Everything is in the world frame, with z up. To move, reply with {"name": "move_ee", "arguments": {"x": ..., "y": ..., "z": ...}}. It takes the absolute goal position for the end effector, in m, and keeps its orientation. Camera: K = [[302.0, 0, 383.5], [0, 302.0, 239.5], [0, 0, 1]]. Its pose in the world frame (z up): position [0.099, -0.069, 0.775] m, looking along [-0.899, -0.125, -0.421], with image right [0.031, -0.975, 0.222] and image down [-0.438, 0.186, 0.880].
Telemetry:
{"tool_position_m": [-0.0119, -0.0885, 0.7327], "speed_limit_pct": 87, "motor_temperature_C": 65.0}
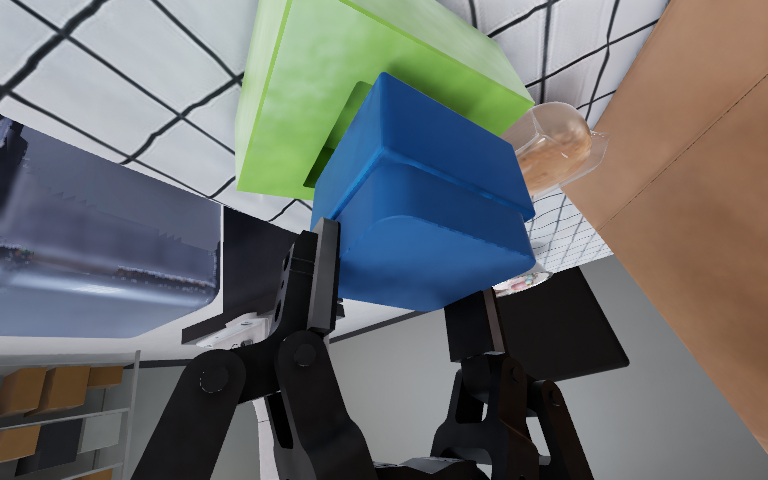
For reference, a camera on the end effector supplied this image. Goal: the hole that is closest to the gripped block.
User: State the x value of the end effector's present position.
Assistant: -0.0119
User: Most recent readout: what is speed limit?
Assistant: 87%
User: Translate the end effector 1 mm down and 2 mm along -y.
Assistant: {"name": "move_ee", "arguments": {"x": -0.0119, "y": -0.0905, "z": 0.7317}}
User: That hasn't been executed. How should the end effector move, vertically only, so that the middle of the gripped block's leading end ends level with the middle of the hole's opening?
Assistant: {"name": "move_ee", "arguments": {"x": -0.0119, "y": -0.0885, "z": 0.7160}}
